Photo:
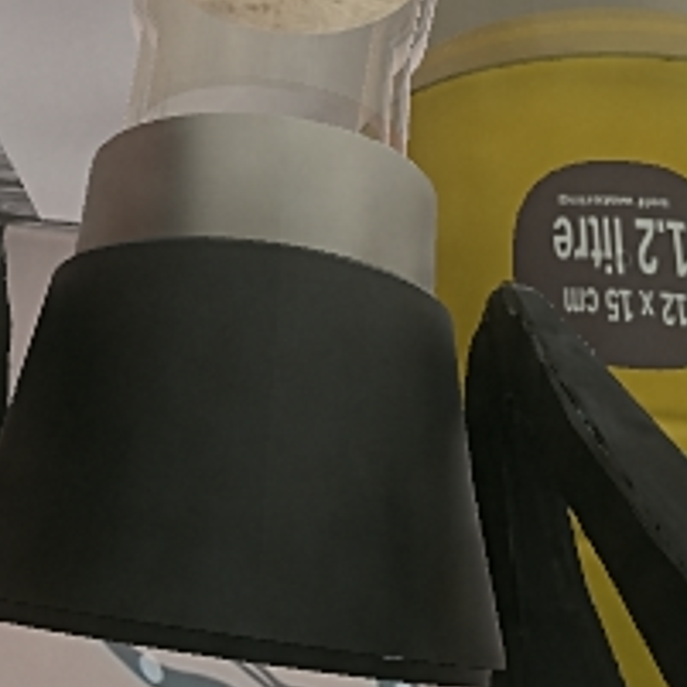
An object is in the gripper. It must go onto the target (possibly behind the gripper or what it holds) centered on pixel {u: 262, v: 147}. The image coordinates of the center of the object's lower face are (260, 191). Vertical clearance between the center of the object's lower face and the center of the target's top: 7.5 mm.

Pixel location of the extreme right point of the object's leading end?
(432, 210)
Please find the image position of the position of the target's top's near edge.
(270, 77)
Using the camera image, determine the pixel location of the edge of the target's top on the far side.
(255, 202)
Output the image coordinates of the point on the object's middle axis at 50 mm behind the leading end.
(219, 589)
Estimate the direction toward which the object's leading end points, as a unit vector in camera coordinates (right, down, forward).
[0.13, -0.90, 0.42]
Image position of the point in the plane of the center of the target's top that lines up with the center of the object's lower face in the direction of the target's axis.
(265, 142)
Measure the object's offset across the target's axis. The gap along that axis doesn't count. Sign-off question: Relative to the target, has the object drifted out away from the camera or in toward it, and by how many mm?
In toward the camera, 1.8 mm
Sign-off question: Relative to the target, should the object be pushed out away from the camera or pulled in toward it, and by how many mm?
Out away from the camera, 1.8 mm
